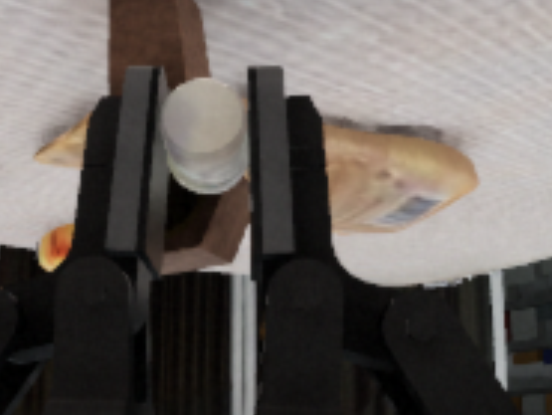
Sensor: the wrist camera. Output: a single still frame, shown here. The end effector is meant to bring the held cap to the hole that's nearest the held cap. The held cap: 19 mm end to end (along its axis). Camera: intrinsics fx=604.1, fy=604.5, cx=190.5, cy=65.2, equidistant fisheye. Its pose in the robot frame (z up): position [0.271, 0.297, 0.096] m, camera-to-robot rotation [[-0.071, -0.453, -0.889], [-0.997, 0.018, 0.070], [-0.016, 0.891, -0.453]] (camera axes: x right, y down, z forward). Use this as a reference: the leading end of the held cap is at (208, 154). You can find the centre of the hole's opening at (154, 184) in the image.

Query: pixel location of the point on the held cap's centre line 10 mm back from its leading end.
(205, 134)

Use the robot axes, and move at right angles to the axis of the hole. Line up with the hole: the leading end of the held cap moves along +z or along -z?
+z

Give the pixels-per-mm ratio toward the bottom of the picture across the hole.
4.3

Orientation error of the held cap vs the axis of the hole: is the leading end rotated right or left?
left

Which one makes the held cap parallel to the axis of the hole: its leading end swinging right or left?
right

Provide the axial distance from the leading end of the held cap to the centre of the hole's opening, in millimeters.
4.4

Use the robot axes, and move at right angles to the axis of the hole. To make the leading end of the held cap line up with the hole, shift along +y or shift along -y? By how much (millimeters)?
13.5 mm +y

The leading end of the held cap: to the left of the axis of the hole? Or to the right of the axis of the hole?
right

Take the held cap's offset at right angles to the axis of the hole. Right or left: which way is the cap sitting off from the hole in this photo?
right

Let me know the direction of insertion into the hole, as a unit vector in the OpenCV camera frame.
[0.33, 0.43, 0.84]

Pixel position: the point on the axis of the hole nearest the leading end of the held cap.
(146, 179)

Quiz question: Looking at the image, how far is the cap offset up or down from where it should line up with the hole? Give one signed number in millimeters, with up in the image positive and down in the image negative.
+4.1 mm

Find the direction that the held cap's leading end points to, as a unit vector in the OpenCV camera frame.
[0.08, 0.52, 0.85]

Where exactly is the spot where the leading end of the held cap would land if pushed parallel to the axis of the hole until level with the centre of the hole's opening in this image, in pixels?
(214, 160)

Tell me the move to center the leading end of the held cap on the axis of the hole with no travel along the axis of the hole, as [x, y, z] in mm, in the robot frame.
[-3.6, 13.5, 4.3]

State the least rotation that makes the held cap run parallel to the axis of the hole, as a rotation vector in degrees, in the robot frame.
[1, -4, 15]
